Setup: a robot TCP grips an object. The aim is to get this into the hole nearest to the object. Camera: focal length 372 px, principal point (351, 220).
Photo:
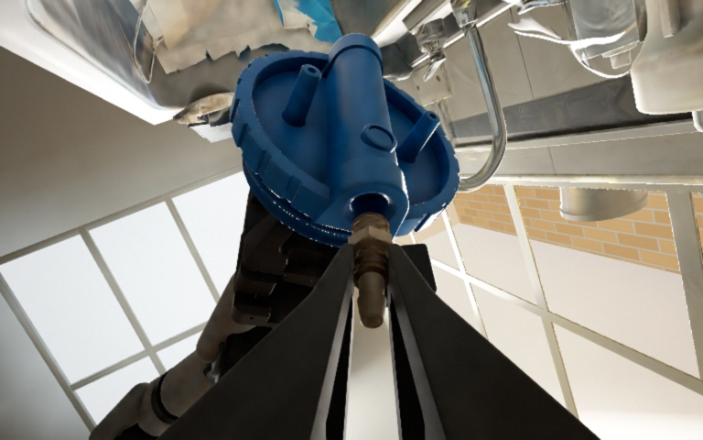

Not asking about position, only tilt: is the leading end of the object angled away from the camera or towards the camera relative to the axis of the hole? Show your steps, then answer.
If it were straight, the object would be seen about 52° from end-on
It's seen about 34° from end-on
Its rear end leans 52 - 34 = 18° towards the camera, so its leading end points away from the camera
So: Away
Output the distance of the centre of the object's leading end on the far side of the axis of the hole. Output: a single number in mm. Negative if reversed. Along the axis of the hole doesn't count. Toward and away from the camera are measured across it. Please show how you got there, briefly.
Leading end at (370, 226), hole at (369, 210)
Gap along the axis ≈ 3.3 mm
Pushed straight in, it lands at (369, 219)
Its miss has a component of 9.4 px away from the camera
Scale that way ≈ 1.78 px/mm
Offset = 9.4 / 1.78 = 5.3 mm
So: 5.3
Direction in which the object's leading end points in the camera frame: [0.03, -0.54, 0.84]
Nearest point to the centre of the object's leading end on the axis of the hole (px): (370, 217)
